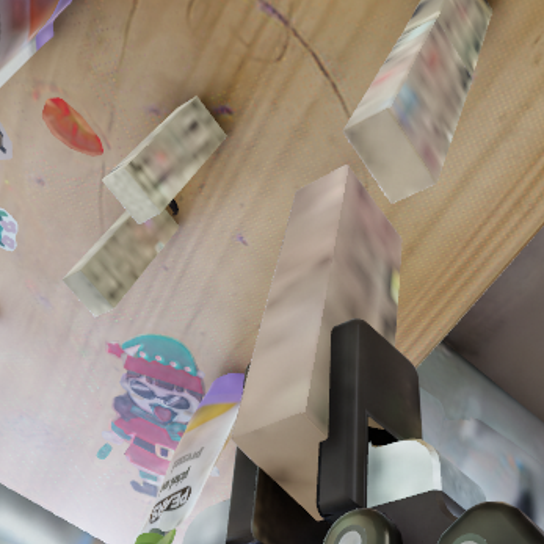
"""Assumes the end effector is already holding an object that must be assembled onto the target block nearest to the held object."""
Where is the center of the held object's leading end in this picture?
(349, 215)
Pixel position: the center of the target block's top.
(389, 157)
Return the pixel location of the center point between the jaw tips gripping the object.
(333, 366)
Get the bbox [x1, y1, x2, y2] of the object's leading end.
[294, 162, 403, 263]
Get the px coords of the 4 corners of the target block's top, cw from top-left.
(340, 131), (388, 106), (438, 184), (390, 205)
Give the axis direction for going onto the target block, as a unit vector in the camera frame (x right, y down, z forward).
[0.27, -0.55, 0.79]
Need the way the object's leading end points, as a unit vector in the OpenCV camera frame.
[0.12, -0.59, 0.80]
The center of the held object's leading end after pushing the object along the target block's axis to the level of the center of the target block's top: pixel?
(374, 162)
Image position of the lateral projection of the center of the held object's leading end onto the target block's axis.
(365, 210)
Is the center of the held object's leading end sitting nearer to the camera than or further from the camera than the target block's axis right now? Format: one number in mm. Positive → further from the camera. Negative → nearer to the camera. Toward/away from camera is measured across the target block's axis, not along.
3.2
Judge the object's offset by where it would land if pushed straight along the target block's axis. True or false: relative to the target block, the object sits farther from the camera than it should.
True
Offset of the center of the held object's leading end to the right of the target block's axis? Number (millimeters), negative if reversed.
-3.0
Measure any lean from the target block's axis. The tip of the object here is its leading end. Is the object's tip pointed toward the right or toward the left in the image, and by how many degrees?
Toward the left, 9.3°
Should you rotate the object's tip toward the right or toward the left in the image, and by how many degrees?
Toward the right, 9.3°
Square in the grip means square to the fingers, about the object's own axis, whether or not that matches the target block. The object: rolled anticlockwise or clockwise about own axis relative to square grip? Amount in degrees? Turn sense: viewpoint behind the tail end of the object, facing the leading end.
clockwise, 0.6 deg
